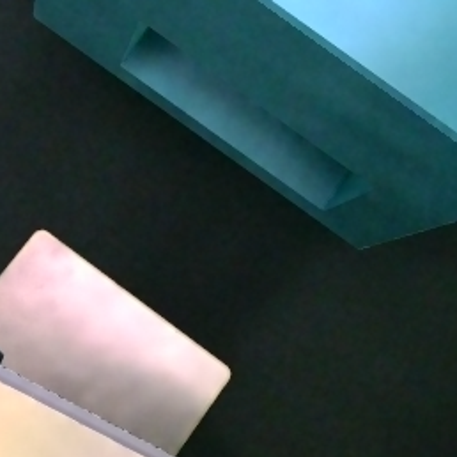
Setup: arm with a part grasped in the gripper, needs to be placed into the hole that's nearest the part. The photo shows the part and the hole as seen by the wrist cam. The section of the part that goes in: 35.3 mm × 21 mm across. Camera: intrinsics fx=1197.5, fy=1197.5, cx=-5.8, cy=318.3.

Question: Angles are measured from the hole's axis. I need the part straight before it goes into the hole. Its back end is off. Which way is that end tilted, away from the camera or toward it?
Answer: Toward the camera.
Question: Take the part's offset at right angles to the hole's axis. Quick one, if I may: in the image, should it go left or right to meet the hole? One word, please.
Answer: left
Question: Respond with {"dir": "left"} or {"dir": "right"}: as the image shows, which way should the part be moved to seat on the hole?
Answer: {"dir": "left"}
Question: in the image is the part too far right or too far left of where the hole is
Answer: too far right
